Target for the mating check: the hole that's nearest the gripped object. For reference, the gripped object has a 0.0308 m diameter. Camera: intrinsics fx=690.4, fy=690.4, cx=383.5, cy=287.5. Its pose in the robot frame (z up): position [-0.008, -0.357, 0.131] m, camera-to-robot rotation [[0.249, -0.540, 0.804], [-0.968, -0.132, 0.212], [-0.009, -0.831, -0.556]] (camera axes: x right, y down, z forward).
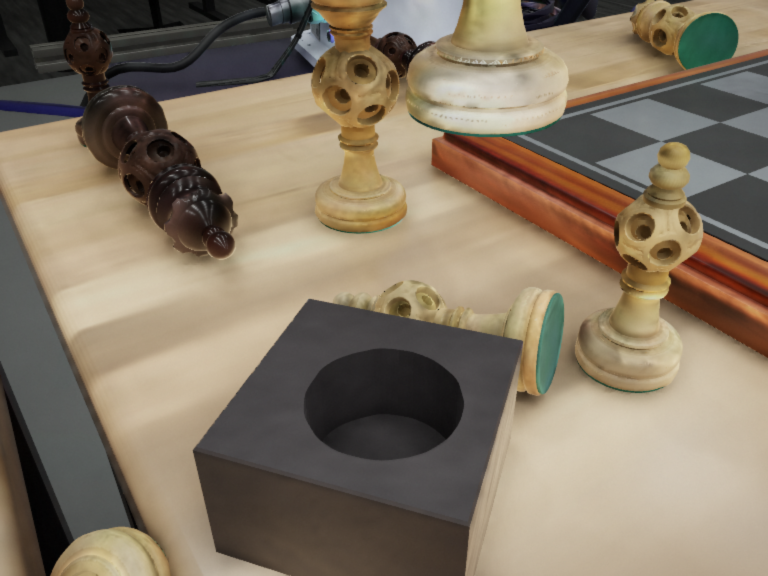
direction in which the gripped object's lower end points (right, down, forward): [0.01, 0.83, 0.55]
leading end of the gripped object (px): (483, 108)

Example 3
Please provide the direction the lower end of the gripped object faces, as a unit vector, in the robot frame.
[0.00, 0.00, -1.00]

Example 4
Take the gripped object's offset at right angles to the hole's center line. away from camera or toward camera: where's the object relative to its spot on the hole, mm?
away from camera, 26.1 mm
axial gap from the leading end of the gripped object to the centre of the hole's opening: 53.0 mm

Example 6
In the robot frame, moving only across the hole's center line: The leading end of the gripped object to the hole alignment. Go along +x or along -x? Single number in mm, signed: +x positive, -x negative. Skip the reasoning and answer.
-28.9
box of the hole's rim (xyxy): [304, 348, 462, 460]
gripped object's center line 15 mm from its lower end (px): (489, 28)

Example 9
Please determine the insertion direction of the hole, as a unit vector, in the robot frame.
[0.00, 0.00, -1.00]
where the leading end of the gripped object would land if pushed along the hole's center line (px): (467, 326)

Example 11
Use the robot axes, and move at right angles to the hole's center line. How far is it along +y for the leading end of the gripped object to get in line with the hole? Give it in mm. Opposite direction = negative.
13.1
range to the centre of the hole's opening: 14.5 cm
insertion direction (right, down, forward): [0.01, 0.83, 0.56]
